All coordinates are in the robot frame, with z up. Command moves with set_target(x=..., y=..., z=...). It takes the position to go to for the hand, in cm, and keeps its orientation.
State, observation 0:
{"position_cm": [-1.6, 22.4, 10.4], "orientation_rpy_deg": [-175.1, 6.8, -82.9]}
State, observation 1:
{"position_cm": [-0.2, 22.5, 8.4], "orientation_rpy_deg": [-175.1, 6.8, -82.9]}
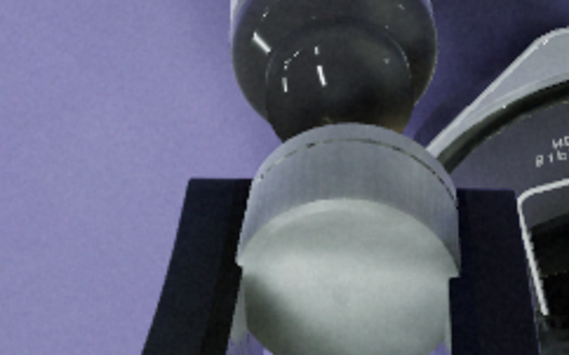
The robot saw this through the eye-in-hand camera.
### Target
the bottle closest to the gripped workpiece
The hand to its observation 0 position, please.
set_target(x=-1.6, y=22.4, z=10.4)

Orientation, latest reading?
[-175.1, 6.8, -82.9]

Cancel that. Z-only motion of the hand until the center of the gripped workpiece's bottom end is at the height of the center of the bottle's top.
set_target(x=-0.2, y=22.5, z=7.1)
